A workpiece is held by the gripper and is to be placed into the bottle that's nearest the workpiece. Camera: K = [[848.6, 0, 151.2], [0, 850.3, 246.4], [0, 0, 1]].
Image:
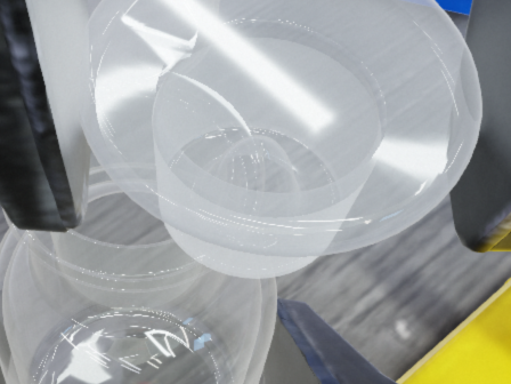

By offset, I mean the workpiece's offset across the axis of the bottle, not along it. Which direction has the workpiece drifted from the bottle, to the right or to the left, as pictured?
It has drifted to the right.

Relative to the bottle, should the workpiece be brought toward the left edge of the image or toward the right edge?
It should be brought toward the left edge.

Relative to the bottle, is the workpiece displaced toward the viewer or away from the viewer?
Toward the viewer

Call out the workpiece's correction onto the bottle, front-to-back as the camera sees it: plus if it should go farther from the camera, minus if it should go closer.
+5 mm
